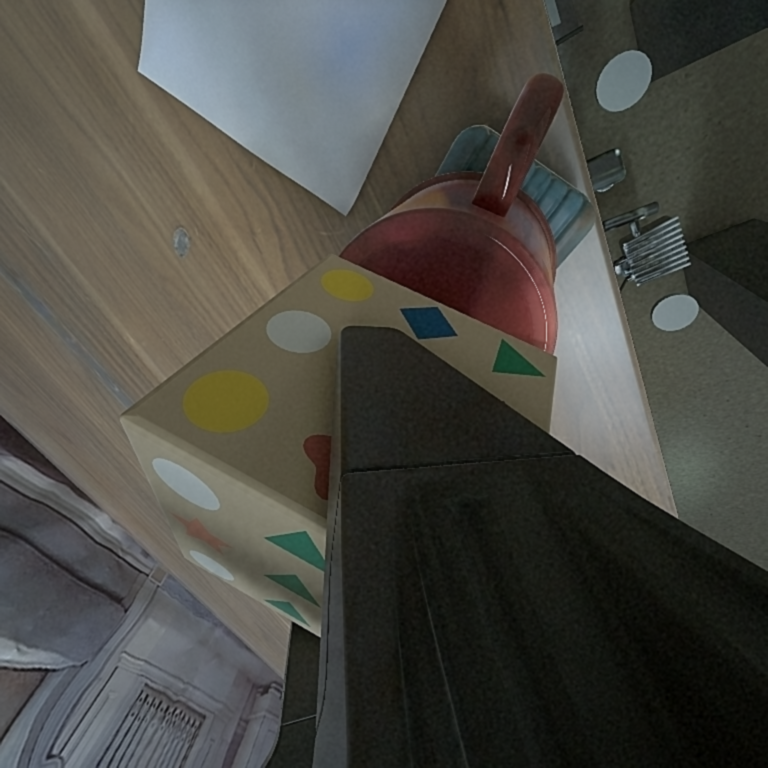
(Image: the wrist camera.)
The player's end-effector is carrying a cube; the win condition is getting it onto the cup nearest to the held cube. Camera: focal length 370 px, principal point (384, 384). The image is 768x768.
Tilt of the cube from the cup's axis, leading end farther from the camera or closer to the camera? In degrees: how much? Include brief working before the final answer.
If it were straight, the cube would be seen about 35° from end-on
It's seen about 45° from end-on
Its back end leans 45 - 35 = 10° farther from the camera, so its leading end points closer to the camera
So: 10° closer
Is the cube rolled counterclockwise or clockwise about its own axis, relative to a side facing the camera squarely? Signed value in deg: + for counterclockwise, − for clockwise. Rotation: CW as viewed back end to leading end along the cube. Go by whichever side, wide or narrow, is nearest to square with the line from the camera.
+4
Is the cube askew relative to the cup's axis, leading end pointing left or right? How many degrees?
3° right
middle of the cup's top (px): (427, 338)
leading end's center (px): (405, 383)
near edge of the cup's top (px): (483, 219)
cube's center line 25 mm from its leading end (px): (368, 450)
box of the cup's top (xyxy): [320, 209, 555, 431]
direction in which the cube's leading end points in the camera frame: [0.38, -0.61, 0.69]
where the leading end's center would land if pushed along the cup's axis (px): (426, 339)
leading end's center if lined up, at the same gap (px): (407, 383)
